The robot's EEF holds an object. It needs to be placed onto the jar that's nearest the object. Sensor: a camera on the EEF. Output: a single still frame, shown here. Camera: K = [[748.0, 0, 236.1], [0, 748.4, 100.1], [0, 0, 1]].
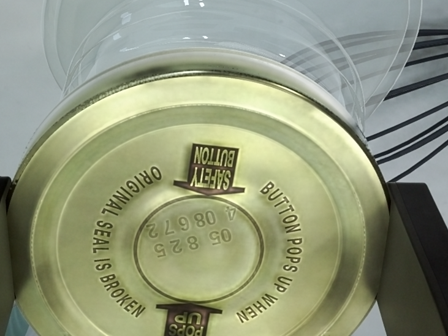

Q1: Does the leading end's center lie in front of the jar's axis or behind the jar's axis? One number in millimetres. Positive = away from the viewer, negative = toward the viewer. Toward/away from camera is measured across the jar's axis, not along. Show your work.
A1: Leading end at (199, 219), jar at (207, 160)
Gap along the axis ≈ 13.8 mm
Pushed straight on, it lands at (207, 162)
Its miss has a component of 1.9 px away from the viewer
Scale that way ≈ 3.54 px/mm
Offset = 1.9 / 3.54 = 0.5 mm
Final answer: 0.5

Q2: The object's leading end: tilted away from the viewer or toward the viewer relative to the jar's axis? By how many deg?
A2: Away, 19°

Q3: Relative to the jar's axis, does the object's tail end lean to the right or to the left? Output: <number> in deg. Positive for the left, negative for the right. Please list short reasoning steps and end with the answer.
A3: Leading end at (199, 219)
10 mm back along its center line: (200, 251)
If it were straight, that would be at (193, 265)
The difference has a component of 5.4 px to the right
At about 5.95 px/mm, that's 5.4 / 5.95 = 0.9 mm
Its tail end leans asin(0.9 / 10) = 5° that way, so its leading end points to the left
Final answer: -5
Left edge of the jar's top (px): (52, 140)
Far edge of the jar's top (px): (195, 253)
